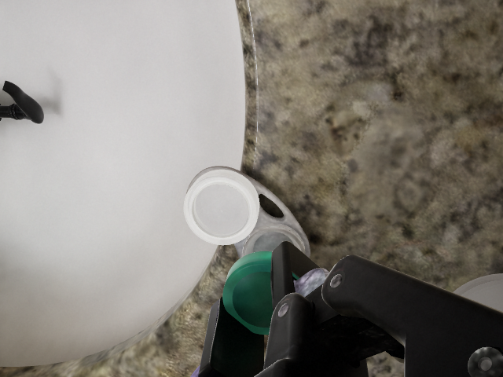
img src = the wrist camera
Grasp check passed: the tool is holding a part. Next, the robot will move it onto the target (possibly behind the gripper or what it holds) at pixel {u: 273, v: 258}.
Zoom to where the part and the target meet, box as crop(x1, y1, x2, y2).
crop(190, 200, 360, 370)
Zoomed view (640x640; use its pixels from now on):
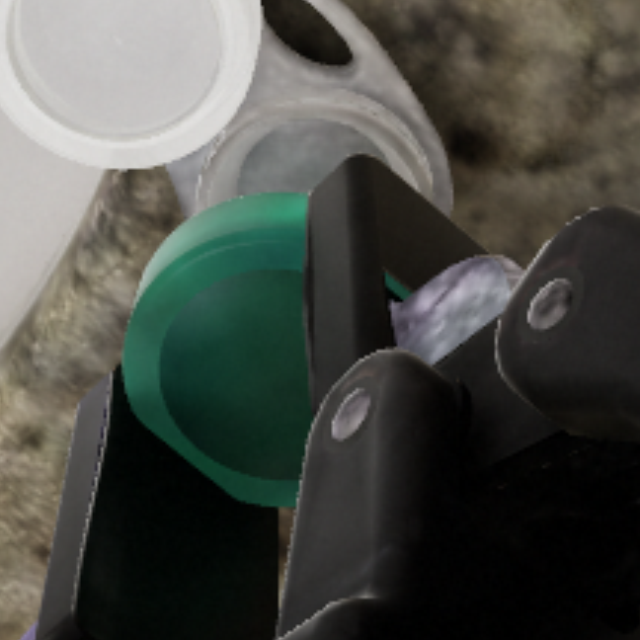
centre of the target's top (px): [314, 219]
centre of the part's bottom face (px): [285, 327]
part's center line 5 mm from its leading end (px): [282, 354]
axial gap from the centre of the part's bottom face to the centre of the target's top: 20.2 mm
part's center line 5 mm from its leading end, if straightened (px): [282, 353]
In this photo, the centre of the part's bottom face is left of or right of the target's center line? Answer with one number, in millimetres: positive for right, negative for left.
-1.9
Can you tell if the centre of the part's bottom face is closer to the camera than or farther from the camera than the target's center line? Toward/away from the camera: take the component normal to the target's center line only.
farther
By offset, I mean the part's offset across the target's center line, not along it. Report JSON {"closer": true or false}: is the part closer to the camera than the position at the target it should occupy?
{"closer": false}
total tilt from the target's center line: 0.3 degrees
